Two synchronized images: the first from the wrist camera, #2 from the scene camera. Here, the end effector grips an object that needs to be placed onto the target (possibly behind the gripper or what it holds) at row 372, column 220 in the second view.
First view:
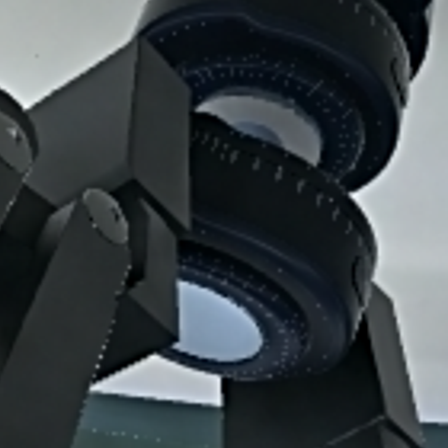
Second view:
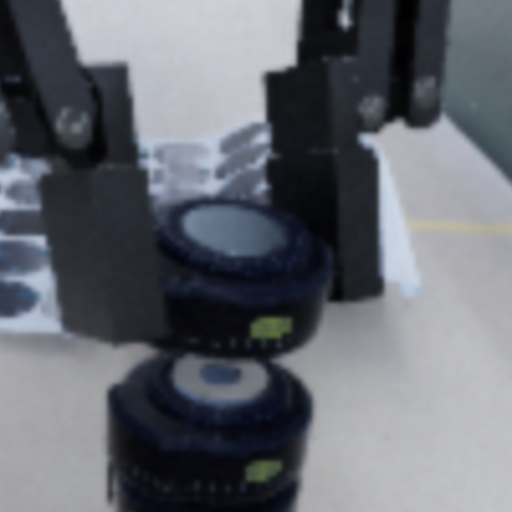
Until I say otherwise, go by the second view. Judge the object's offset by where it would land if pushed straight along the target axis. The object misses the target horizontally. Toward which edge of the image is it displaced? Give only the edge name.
left
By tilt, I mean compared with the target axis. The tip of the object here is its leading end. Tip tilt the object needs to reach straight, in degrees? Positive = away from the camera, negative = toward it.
-5°
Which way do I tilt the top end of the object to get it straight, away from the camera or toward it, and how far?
Away from the camera, 5 degrees
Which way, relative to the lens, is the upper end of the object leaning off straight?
Toward the lens
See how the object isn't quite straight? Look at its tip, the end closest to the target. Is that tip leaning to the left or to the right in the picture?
Left
